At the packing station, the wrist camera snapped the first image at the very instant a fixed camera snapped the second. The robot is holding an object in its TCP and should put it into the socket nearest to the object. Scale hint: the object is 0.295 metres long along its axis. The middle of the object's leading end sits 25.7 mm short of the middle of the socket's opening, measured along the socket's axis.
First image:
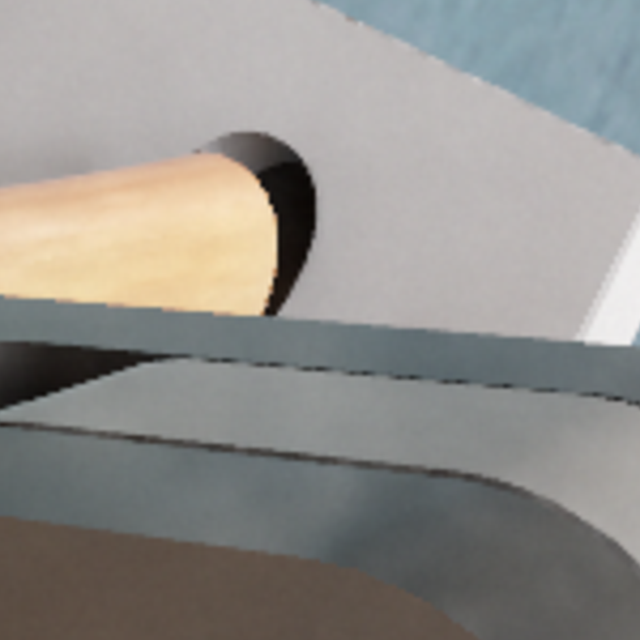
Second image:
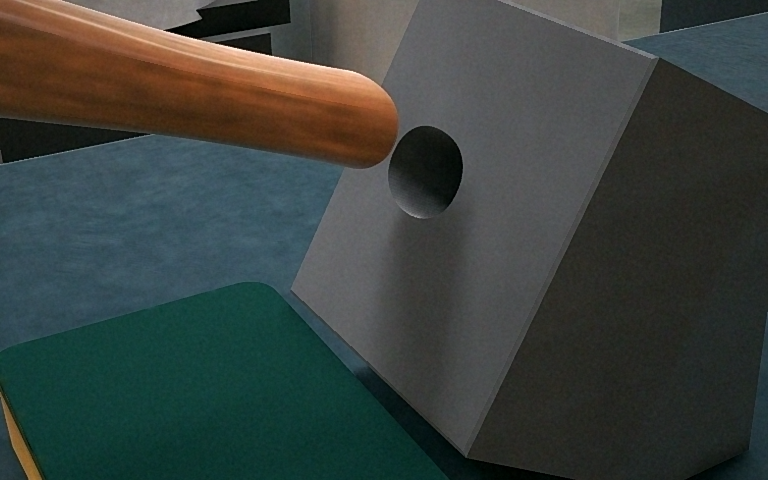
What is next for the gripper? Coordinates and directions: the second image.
Swing the object's rear end 7 deg up in the image and 16 deg away from the camera, pivoting on its leading end. Shift the object 0.54 cm down in the image and 0.44 cm away from the camera. Then guide it straight in.
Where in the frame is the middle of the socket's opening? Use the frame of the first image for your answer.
(222, 244)
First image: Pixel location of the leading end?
(194, 272)
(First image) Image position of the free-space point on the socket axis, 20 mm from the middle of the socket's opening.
(178, 225)
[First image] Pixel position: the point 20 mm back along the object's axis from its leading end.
(106, 293)
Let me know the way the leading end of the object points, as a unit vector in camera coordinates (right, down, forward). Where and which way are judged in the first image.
[0.51, 0.04, 0.86]
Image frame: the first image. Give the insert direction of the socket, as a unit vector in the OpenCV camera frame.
[0.32, 0.26, 0.91]
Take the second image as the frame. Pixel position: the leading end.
(355, 120)
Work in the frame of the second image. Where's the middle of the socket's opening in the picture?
(423, 171)
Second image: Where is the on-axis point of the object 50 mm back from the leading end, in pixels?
(181, 87)
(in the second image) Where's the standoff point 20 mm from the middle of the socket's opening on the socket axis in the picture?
(357, 146)
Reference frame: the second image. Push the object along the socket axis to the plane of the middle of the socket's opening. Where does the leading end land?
(442, 153)
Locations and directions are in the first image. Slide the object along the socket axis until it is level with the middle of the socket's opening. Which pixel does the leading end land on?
(249, 293)
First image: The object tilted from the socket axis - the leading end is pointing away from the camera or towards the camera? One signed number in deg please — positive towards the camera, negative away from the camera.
7
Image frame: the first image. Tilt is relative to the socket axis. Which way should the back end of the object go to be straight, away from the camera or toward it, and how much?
Toward the camera, 7 degrees.
